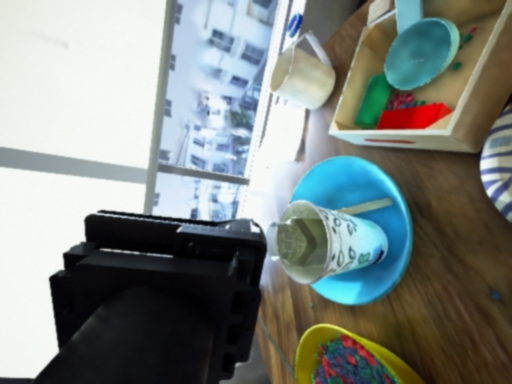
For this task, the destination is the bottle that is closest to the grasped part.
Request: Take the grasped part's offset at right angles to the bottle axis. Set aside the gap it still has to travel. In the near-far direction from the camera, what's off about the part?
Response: It's too far from the camera.
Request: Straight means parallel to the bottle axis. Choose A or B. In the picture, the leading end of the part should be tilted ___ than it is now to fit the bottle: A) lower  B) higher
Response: A
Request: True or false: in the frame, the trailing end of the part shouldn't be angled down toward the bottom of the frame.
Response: True
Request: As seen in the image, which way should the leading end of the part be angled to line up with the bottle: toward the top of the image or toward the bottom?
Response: bottom
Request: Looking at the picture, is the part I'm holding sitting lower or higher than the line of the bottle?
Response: lower
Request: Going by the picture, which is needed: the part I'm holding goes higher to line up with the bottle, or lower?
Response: higher
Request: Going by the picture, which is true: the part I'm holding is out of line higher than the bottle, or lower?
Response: lower
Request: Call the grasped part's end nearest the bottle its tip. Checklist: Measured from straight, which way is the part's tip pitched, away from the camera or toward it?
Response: The tip is pitched 7° away from the camera.
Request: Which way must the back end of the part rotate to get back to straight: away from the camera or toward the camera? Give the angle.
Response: Away from the camera, 7°
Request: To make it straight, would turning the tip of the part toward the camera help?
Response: Yes
